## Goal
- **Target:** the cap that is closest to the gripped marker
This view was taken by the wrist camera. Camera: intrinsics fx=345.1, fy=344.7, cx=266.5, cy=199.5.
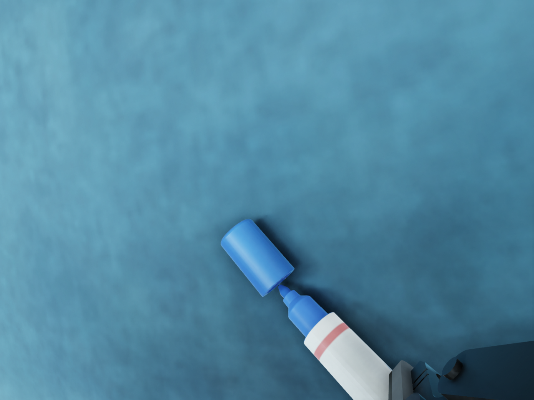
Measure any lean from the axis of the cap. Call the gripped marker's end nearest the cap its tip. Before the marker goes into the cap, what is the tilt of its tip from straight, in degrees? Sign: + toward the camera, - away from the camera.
-18.0°
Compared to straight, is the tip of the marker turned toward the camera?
No
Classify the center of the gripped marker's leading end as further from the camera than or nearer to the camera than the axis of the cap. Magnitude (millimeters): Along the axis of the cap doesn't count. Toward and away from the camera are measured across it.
Unclear from this view: somewhere between 18.0 mm nearer and 13.0 mm further. A closer look or another angle would help.
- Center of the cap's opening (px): (278, 282)
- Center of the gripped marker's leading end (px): (279, 285)
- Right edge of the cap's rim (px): (290, 272)
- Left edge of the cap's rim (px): (266, 293)
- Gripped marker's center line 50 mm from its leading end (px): (365, 376)
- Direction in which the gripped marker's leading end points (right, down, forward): [-0.64, -0.56, 0.53]
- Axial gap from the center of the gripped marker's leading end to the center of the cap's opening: 0.8 mm
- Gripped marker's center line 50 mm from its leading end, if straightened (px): (357, 378)
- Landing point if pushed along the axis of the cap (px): (278, 284)
